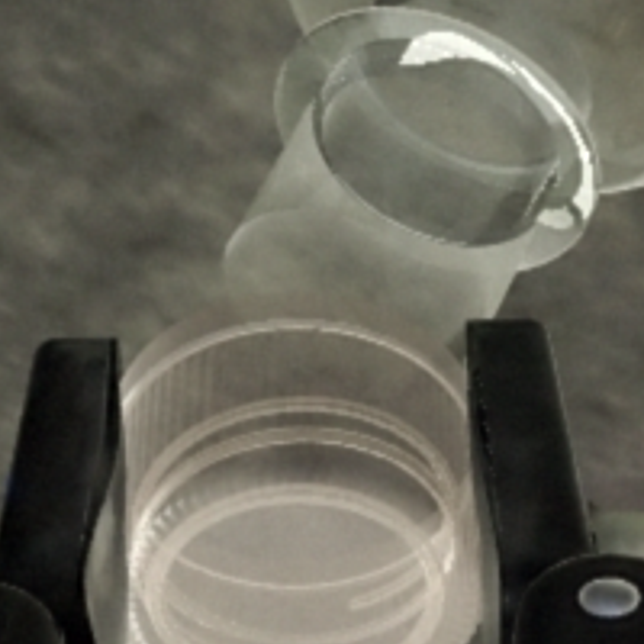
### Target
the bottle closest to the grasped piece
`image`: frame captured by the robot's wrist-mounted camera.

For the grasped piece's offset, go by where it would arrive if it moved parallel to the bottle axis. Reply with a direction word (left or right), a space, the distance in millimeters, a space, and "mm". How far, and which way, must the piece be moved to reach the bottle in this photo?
left 1.1 mm
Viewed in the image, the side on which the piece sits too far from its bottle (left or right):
Right
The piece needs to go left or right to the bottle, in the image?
Left
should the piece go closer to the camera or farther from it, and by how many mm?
closer to the camera, 3.1 mm
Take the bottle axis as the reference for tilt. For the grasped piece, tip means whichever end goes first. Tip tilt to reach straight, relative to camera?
17° toward the camera.
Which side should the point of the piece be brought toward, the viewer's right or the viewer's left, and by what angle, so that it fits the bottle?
The viewer's right, 19°
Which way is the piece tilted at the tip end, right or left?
Left
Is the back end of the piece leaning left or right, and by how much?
Right, 19°
